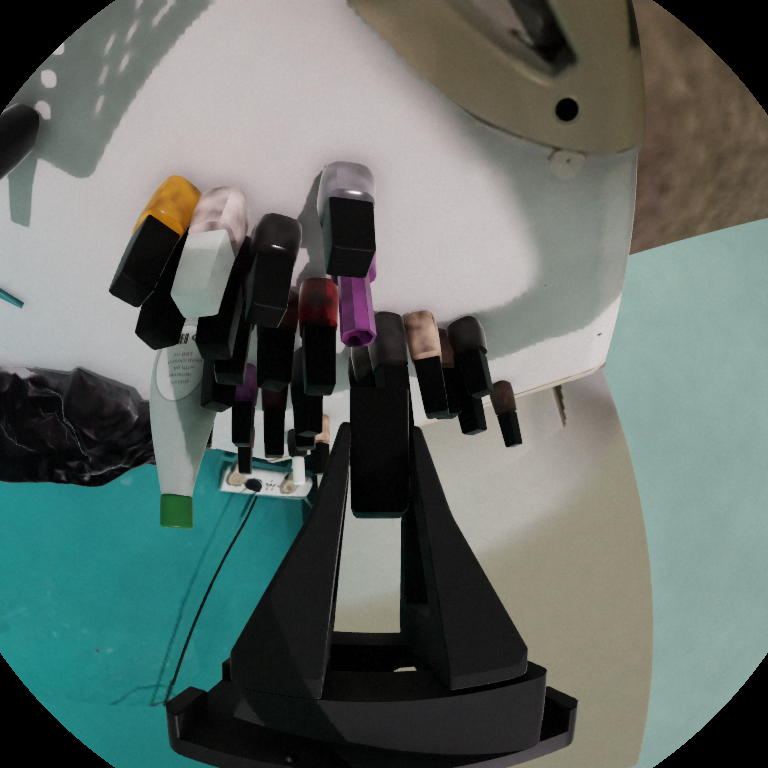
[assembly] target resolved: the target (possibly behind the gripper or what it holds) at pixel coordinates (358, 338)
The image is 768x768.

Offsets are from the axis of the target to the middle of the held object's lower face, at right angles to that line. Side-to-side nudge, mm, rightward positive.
-5 mm

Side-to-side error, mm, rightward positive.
5 mm

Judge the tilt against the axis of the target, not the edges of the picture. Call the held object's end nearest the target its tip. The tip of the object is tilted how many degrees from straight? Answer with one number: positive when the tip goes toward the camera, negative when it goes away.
-7°

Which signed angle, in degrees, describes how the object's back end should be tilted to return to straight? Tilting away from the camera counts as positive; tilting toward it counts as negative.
+7°

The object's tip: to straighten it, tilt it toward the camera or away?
Toward, by 7°.

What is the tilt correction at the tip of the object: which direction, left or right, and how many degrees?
Left, 6°

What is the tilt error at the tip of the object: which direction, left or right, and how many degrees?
Right, 6°

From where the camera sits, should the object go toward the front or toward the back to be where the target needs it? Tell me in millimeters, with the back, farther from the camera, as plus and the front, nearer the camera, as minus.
+6 mm

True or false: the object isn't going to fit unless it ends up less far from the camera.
False
